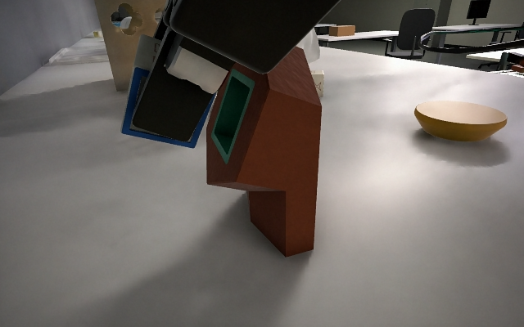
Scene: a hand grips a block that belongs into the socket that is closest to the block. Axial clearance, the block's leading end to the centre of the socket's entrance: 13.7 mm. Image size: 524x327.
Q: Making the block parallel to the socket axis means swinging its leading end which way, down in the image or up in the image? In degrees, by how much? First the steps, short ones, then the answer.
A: Leading end at [203, 102]
30 mm back along its center line: [130, 82]
If it were straight, that would be at [130, 81]
The difference has a component of 0.7 px down in the image
At about 2.55 px/mm, that's 0.7 / 2.55 = 0.3 mm
Its tail end leans asin(0.3 / 30) = 1° that way, so its leading end points up in the image
Answer: Down, 1 degree
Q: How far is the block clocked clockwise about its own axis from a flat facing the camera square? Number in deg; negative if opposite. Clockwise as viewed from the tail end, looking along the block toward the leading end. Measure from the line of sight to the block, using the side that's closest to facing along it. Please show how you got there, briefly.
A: Across its leading end, its midline runs from [193, 129] to [215, 72]
Square to the camera, that would run from [195, 136] to [212, 68]
So it's rolled about 29° clockwise
Answer: +29
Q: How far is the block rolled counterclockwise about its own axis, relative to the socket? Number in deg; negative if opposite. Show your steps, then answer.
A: Across its leading end, its midline runs from [193, 129] to [215, 72]
Matched to the socket, that would run from [194, 134] to [213, 68]
So it's rolled about 18° clockwise
Answer: -18
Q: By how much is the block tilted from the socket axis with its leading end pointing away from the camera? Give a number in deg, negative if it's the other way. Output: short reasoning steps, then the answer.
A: If it were straight, the block would be seen about 77° from end-on
It's seen about 78° from end-on
Its tail end leans 78 - 77 = 1° away from the camera, so its leading end points toward the camera
Answer: -1
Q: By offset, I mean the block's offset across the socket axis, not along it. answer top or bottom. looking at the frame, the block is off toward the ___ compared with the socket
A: top
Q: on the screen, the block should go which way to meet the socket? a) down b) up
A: a
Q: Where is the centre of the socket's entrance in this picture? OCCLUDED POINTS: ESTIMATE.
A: [229, 113]
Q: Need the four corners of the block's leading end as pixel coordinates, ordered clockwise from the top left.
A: [211, 56], [219, 90], [195, 150], [192, 111]
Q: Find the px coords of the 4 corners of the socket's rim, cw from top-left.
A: [232, 75], [250, 88], [227, 155], [213, 132]
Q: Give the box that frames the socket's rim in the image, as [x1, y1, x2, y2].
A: [213, 75, 250, 155]
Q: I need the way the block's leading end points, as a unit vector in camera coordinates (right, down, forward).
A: [0.89, 0.18, 0.43]
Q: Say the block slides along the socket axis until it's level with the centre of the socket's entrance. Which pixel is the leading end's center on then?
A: [232, 111]
